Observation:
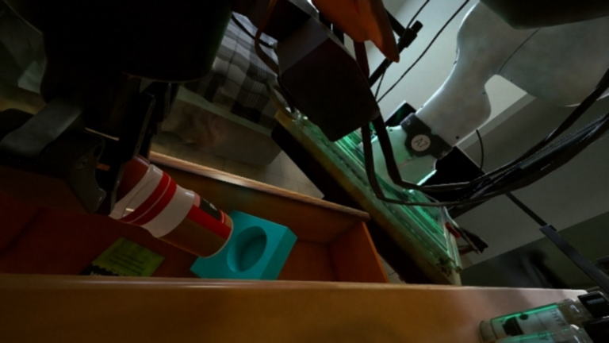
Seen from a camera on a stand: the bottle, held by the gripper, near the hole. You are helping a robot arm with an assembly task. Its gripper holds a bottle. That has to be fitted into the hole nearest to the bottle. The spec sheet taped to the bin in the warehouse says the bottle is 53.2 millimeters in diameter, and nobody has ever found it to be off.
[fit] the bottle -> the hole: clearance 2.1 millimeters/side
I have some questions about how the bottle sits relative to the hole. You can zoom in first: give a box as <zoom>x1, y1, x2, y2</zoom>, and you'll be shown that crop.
<zoom>40, 83, 300, 343</zoom>
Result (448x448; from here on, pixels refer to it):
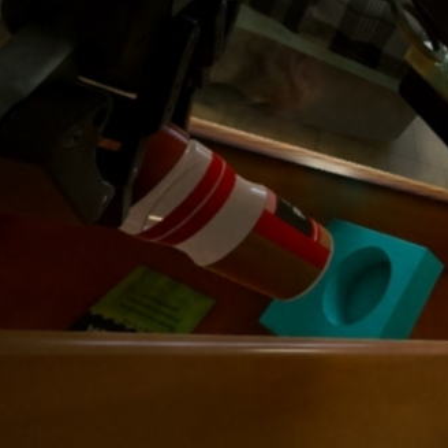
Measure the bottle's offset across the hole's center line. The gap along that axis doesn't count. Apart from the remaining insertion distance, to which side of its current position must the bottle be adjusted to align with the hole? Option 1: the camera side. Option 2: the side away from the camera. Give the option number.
1
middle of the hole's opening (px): x=356, y=282
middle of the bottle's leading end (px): x=304, y=263
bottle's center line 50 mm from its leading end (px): x=246, y=230
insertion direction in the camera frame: [0.41, 0.66, 0.63]
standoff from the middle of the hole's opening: 26.9 mm
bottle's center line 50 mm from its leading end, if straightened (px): x=248, y=226
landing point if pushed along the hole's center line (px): x=329, y=279
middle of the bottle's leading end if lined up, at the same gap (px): x=332, y=266
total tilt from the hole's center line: 3°
